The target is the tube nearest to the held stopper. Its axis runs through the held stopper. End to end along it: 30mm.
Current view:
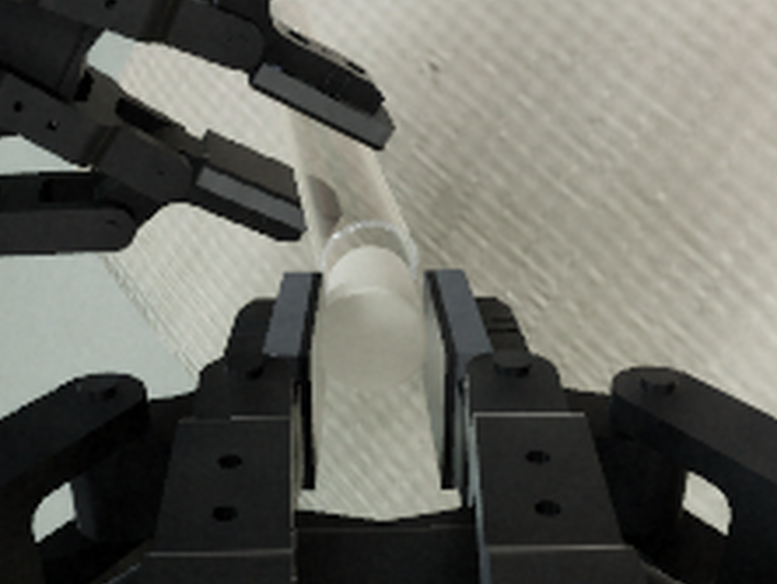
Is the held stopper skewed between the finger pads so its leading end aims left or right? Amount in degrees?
0°

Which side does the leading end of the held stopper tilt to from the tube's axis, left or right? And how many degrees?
right, 5°

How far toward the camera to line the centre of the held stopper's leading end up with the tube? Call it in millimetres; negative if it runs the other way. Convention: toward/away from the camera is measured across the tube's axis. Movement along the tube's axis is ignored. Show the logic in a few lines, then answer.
Leading end at (370, 284), tube at (369, 267)
Gap along the axis ≈ 3.9 mm
Pushed straight in, it lands at (367, 274)
Its miss has a component of 6.0 px away from the camera
Scale that way ≈ 4.27 px/mm
Offset = 6.0 / 4.27 = 1.4 mm
Answer: 1.4

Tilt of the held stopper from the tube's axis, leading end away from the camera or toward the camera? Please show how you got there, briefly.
If it were straight, the held stopper would be seen about 32° from end-on
It's seen about 19° from end-on
Its rear end leans 32 - 19 = 13° toward the camera, so its leading end points away from the camera
Answer: away
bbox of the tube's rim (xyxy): [325, 228, 412, 304]
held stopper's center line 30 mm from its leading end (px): (372, 343)
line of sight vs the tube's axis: 31°
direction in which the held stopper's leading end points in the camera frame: [-0.03, -0.30, 0.95]
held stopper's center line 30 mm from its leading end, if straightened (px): (399, 372)
